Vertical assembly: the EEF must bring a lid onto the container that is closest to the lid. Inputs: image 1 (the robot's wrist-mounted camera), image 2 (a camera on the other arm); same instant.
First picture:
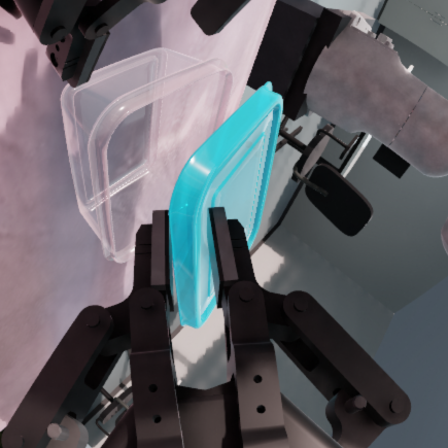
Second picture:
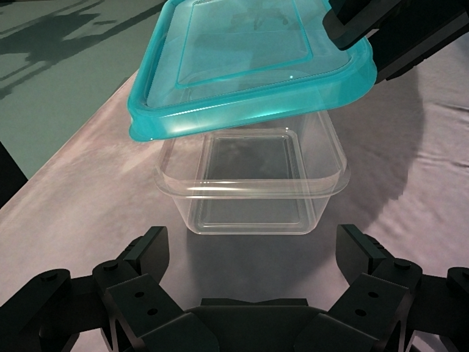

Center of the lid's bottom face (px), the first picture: (223, 216)
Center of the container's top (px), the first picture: (169, 175)
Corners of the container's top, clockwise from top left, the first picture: (101, 124), (240, 61), (203, 200), (115, 272)
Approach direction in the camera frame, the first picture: [-0.76, -0.60, 0.25]
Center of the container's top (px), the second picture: (249, 111)
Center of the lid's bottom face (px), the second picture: (242, 38)
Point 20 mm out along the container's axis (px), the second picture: (249, 81)
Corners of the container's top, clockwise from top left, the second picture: (189, 72), (310, 69), (357, 181), (146, 183)
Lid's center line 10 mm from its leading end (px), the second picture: (238, 20)
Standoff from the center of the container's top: 43 mm
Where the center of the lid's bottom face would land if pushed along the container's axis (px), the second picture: (244, 108)
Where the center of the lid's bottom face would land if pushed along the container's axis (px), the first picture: (172, 177)
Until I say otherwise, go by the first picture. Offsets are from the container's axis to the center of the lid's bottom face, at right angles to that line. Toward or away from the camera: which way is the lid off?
Away from the camera
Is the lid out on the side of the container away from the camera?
Yes
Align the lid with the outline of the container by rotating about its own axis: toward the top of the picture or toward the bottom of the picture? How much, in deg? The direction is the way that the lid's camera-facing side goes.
1° up
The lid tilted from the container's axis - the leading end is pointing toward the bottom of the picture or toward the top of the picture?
Down
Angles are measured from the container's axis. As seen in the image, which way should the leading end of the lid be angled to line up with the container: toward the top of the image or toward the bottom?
top
